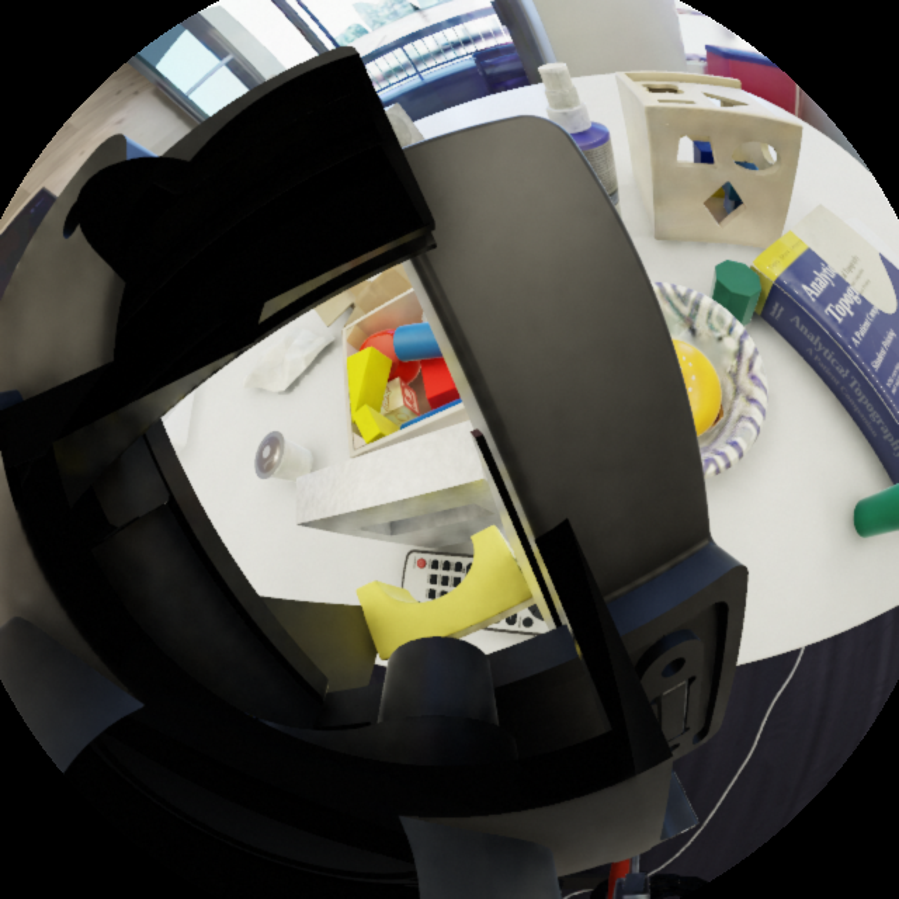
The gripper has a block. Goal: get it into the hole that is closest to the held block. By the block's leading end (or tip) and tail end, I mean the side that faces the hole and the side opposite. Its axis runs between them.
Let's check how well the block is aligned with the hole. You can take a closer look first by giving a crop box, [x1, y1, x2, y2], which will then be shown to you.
[260, 320, 640, 700]
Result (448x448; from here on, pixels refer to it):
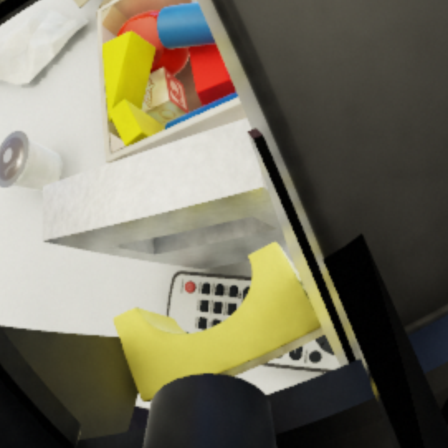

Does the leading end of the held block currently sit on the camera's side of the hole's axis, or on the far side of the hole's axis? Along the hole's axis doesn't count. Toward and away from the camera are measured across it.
camera's side

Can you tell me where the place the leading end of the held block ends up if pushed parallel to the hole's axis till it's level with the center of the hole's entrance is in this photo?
(198, 224)

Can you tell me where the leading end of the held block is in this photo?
(205, 289)

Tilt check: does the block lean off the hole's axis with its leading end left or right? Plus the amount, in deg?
left, 14 degrees

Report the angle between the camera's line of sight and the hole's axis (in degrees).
78 degrees

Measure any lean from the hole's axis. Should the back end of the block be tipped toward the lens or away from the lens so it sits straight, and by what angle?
Away from the lens, 14°

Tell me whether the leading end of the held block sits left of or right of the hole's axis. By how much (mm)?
right, 2 mm

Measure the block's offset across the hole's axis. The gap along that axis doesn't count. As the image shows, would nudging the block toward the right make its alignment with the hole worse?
Yes

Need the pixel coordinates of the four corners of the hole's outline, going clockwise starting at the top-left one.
(111, 246), (250, 215), (277, 228), (154, 254)

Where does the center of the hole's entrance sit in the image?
(194, 238)

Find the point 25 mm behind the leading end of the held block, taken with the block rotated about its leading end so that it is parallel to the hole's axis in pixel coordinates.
(215, 362)

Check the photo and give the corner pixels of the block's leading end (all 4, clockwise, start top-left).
(111, 317), (275, 238), (291, 260), (153, 326)

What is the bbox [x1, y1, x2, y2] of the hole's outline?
[111, 215, 277, 254]

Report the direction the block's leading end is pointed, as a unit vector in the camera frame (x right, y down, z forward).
[-0.36, -0.75, 0.56]

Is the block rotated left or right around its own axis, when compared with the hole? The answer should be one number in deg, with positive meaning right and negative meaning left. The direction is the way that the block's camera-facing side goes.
8

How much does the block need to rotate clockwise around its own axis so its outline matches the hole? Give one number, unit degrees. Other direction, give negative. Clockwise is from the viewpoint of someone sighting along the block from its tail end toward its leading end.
-8
